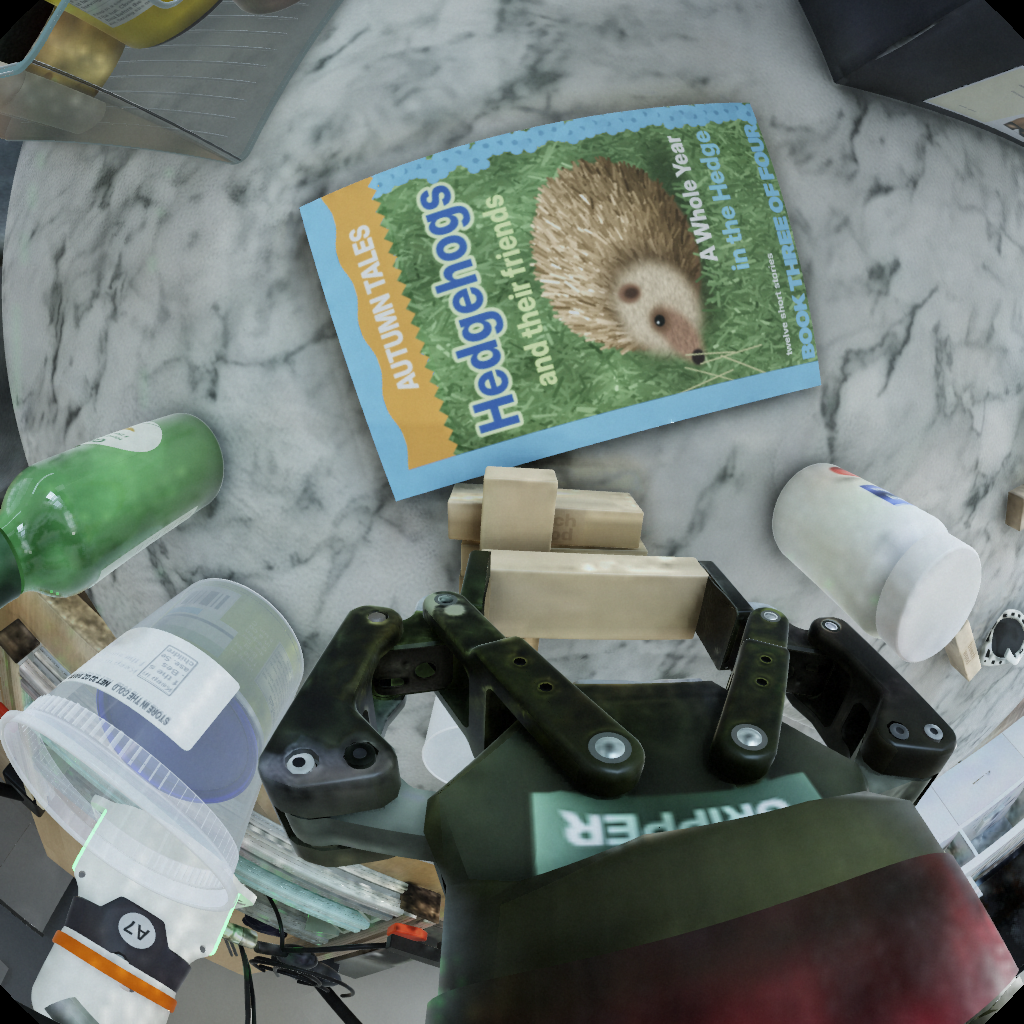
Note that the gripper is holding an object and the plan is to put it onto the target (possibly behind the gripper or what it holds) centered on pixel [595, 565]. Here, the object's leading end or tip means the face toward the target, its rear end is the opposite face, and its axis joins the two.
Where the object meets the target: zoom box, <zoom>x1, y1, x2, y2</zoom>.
<zoom>400, 420, 700, 720</zoom>
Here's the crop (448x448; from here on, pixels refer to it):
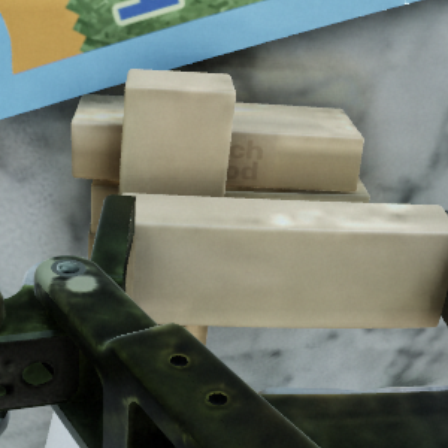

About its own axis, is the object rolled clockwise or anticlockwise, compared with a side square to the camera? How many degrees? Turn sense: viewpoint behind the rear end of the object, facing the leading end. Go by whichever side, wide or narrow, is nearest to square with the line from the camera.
21° clockwise

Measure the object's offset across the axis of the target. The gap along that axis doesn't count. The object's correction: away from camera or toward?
Away from the camera.

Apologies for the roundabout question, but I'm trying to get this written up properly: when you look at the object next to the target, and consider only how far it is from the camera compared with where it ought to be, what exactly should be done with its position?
Move it farther from the camera

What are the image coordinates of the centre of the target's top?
[292, 217]

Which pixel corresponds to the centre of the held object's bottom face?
[281, 248]

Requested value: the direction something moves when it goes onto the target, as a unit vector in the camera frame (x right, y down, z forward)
[0.00, -0.35, 0.94]

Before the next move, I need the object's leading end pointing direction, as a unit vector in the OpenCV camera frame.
[0.01, -0.33, 0.94]

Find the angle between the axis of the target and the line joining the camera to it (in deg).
28

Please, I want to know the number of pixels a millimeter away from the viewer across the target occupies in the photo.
3.3

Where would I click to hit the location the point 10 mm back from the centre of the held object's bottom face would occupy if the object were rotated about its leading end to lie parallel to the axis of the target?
[287, 269]

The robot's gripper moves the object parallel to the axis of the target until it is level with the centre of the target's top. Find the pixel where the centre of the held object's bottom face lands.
[268, 204]
